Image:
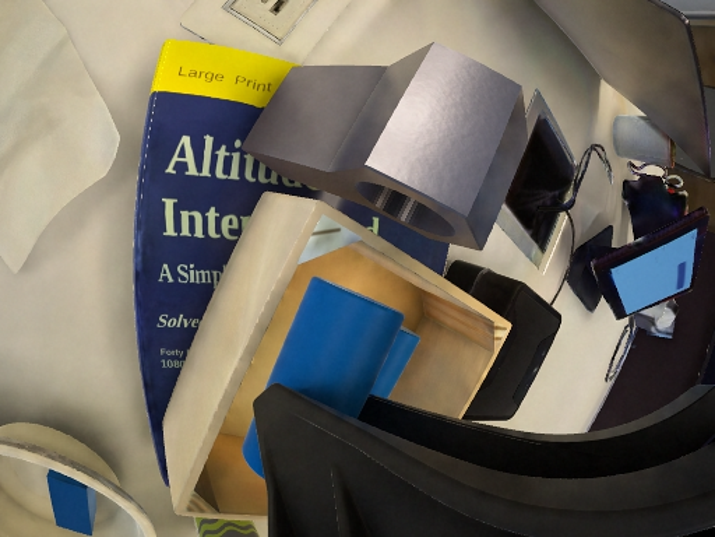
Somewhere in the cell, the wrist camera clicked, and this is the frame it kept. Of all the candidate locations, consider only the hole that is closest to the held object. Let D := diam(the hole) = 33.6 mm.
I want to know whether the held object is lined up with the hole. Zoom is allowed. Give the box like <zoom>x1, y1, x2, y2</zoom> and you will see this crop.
<zoom>250, 170, 560, 480</zoom>
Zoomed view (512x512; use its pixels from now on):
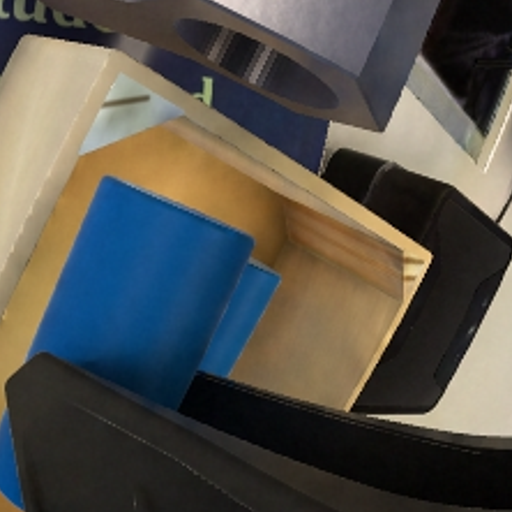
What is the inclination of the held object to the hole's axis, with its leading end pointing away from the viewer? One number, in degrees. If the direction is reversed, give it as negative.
2
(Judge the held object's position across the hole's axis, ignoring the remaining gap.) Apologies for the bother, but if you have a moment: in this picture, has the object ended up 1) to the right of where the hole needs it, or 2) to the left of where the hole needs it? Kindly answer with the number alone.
2
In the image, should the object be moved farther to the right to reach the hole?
Yes
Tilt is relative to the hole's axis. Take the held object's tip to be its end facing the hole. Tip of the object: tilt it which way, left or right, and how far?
4° to the right
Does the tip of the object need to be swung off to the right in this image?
Yes.
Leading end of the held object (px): [180, 205]
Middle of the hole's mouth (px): [255, 66]
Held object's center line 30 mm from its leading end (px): [115, 357]
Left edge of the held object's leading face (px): [103, 171]
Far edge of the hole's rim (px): [247, 81]
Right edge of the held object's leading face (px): [258, 238]
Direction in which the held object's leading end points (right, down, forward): [0.39, -0.92, 0.04]
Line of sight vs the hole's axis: 77°
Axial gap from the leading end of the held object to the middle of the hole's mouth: 28.3 mm
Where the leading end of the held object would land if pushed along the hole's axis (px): [253, 62]
